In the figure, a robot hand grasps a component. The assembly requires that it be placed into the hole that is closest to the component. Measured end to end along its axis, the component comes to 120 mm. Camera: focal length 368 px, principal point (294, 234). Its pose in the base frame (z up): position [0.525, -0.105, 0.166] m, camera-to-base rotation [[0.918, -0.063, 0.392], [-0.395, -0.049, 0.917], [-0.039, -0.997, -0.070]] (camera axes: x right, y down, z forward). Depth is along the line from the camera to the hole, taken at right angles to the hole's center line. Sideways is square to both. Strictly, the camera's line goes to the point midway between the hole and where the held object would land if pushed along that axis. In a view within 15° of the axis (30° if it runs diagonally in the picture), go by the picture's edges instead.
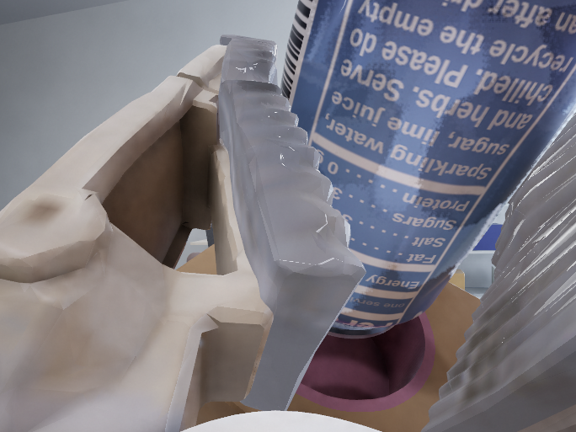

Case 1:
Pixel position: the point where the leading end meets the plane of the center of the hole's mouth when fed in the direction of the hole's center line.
(324, 298)
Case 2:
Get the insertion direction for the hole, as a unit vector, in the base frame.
[0.00, 0.62, -0.79]
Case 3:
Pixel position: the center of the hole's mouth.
(337, 310)
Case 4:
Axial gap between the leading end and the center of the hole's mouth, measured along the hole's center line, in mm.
13.5 mm
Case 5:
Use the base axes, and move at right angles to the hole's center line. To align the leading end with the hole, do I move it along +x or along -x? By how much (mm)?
2.8 mm +x
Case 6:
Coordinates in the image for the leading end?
(334, 274)
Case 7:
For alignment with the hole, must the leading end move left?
no
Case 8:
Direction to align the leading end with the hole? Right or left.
right
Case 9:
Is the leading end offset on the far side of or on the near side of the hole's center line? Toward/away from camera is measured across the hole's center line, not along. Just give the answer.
far side
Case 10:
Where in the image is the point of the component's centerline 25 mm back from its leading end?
(356, 222)
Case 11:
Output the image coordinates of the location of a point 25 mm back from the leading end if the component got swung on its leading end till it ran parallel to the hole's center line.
(355, 221)
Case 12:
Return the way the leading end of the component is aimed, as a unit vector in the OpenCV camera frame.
[-0.23, 0.75, 0.62]
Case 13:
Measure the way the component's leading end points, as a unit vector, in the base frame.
[-0.01, 0.62, -0.78]
